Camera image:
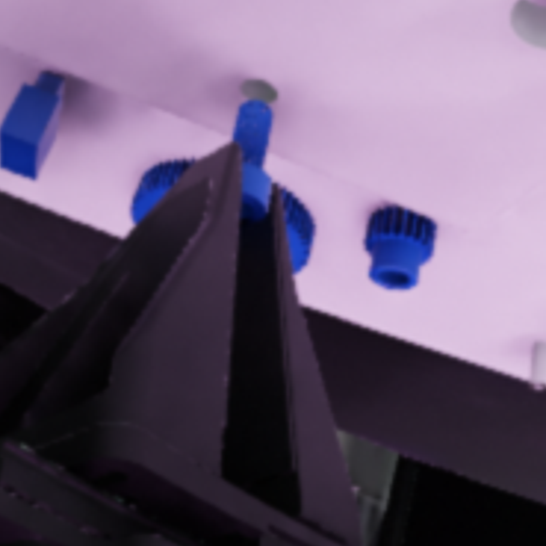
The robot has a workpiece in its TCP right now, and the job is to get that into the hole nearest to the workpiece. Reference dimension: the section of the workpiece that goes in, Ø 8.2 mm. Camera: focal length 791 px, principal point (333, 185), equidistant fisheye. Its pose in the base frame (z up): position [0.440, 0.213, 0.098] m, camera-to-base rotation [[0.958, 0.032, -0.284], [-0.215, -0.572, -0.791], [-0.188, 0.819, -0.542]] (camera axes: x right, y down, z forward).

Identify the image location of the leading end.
(255, 112)
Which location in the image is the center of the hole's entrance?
(258, 92)
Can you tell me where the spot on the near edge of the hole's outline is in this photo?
(262, 81)
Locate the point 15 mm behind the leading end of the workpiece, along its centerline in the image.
(246, 161)
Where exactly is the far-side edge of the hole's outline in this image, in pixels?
(254, 103)
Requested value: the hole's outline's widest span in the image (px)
37 px
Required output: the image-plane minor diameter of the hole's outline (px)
23 px
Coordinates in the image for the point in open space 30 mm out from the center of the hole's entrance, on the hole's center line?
(225, 195)
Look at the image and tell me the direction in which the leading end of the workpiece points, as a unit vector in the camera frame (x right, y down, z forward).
[0.08, -0.79, 0.61]
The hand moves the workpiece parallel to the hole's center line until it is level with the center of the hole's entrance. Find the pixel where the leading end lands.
(264, 86)
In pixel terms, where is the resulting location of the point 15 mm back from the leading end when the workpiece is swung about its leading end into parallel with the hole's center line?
(239, 164)
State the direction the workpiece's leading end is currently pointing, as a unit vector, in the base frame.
[-0.13, -0.05, -0.99]
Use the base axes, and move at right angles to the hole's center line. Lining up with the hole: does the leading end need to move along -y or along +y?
-y
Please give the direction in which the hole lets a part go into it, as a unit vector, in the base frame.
[0.00, 0.00, -1.00]
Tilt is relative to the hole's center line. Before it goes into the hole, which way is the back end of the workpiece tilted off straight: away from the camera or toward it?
The back end is tilted 5.8° toward the camera.
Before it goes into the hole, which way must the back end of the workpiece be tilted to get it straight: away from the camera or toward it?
The back end must be tilted 5.8° away from the camera.
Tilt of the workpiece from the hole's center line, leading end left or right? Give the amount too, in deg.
Left, 5.1°
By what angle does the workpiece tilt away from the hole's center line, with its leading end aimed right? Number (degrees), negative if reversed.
-5.1
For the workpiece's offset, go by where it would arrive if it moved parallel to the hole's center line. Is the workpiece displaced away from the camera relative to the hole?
No
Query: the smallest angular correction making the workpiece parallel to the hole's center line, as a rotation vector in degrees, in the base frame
[3, -7, 0]
